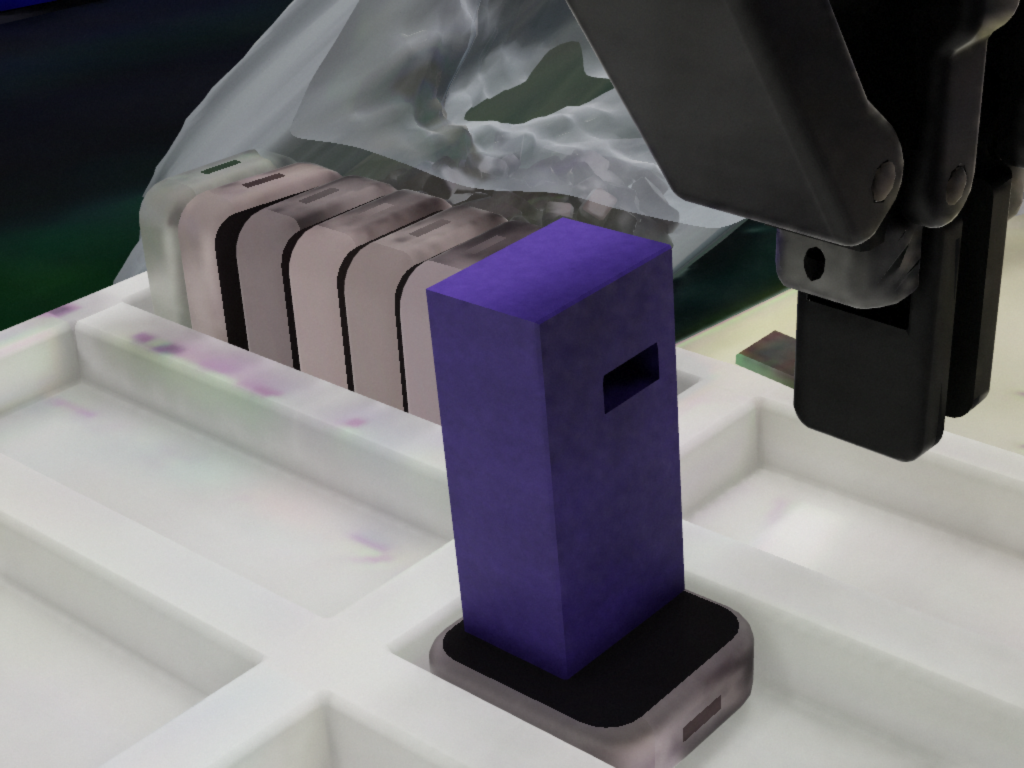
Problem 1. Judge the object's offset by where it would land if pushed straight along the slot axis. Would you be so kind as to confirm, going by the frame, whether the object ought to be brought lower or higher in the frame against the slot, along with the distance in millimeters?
Lower, 10.7 mm
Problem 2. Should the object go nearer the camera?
No
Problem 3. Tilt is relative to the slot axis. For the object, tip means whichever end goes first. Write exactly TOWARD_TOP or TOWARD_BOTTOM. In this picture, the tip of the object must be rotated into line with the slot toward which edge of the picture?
TOWARD_BOTTOM
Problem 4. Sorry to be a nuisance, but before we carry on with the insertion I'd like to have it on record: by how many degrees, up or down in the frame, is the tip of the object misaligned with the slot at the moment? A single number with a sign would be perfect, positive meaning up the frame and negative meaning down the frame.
+6°
